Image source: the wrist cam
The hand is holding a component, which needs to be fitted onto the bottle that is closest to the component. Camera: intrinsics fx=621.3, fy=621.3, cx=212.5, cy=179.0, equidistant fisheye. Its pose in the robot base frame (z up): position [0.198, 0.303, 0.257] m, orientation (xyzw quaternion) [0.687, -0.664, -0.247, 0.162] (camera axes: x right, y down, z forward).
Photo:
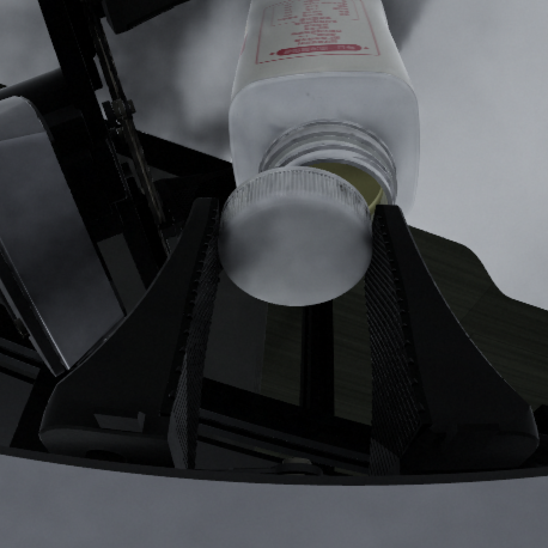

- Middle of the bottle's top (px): [329, 214]
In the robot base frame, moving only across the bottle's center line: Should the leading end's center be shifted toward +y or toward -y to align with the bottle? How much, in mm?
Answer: 8.8 mm -y
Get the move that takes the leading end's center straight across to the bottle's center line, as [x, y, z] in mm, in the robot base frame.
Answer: [0.8, -8.8, 0.0]
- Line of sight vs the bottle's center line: 37°
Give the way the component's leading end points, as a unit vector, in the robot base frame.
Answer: [0.06, 0.02, -1.00]
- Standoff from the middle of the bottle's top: 5.5 mm
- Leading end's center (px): [295, 226]
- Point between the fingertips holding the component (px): [295, 225]
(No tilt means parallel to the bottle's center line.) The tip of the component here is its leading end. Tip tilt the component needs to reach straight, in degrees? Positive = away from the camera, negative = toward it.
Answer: +3°
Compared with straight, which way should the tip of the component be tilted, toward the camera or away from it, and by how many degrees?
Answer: Away from the camera, 3°
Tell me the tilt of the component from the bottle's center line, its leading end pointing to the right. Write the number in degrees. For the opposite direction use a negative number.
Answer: -1
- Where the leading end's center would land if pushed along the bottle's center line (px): [296, 214]
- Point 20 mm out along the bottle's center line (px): [331, 263]
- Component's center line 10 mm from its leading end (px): [295, 253]
